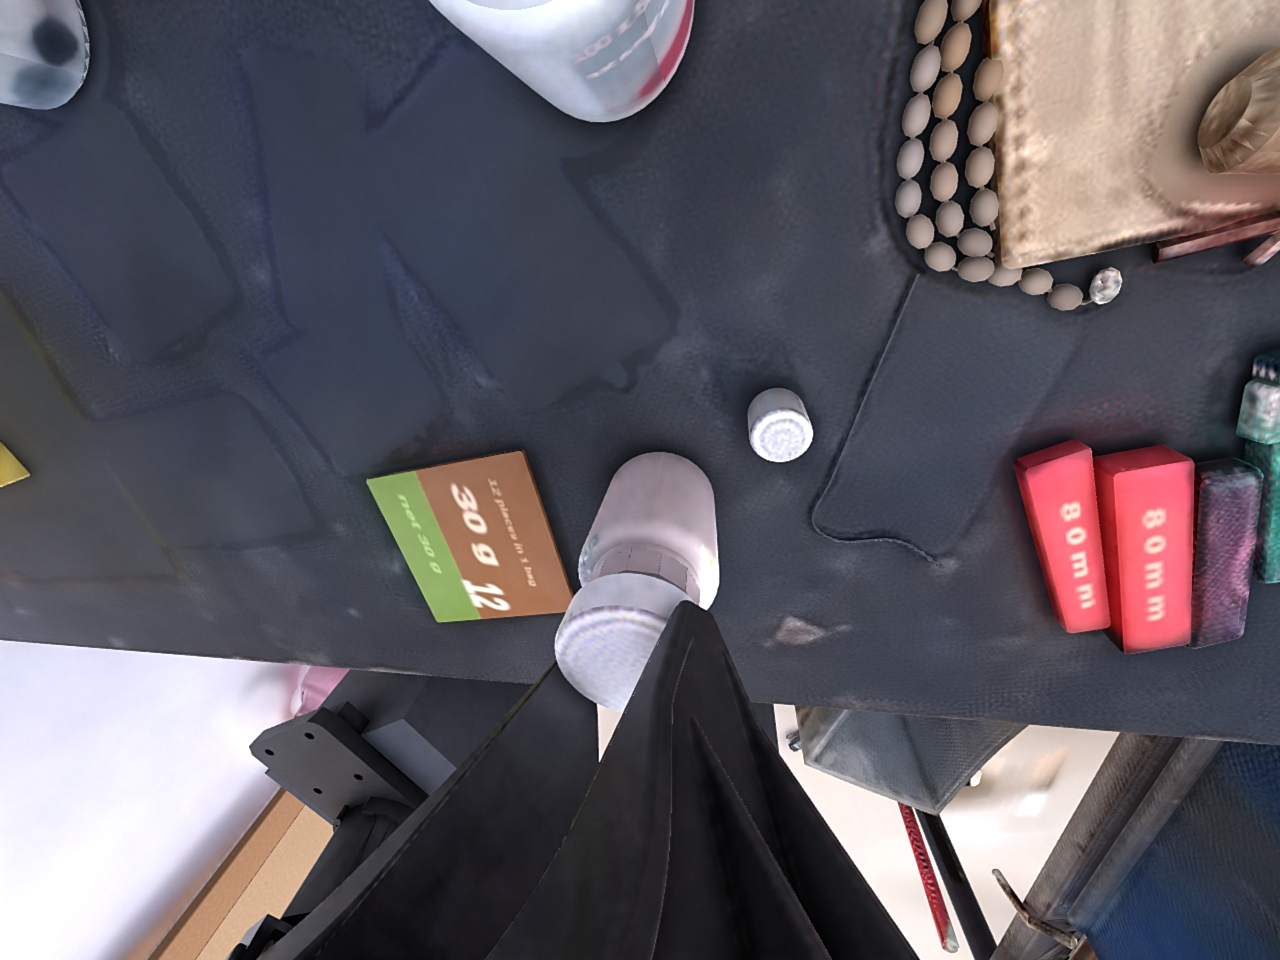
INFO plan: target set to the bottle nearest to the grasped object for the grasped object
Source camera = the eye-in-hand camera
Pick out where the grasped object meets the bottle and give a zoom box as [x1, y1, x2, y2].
[530, 530, 740, 740]
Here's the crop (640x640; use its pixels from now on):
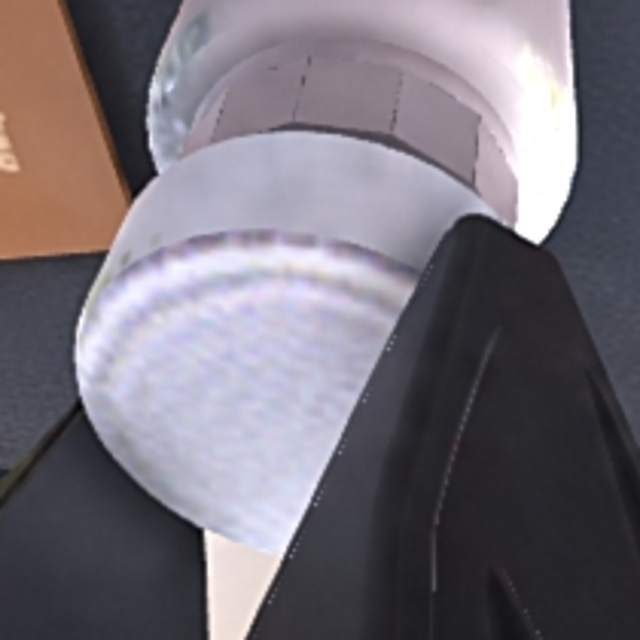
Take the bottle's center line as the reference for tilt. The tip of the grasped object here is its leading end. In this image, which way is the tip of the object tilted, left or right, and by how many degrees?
Right, 2 degrees
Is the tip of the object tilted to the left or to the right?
The tip is tilted to the right.
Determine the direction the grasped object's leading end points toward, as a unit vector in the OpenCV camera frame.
[0.18, -0.46, 0.87]
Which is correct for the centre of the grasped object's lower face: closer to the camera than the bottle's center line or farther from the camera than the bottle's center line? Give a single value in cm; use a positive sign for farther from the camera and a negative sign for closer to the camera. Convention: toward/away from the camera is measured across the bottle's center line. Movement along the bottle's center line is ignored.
0.0
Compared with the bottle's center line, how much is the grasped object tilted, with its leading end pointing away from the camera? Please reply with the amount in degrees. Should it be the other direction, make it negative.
-1
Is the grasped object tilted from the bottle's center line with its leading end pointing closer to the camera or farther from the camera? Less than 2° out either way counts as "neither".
neither
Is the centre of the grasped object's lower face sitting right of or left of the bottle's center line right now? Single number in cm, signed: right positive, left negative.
0.0
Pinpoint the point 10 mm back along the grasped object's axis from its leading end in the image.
(307, 382)
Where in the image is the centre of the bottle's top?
(333, 270)
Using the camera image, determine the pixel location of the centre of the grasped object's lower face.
(330, 293)
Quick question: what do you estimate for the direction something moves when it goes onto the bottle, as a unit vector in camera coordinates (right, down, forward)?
[0.13, -0.45, 0.88]
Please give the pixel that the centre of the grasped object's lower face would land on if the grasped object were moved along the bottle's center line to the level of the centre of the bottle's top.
(335, 268)
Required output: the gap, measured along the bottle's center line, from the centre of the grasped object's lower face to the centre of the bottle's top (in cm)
0.3
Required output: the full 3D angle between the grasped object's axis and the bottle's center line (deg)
3
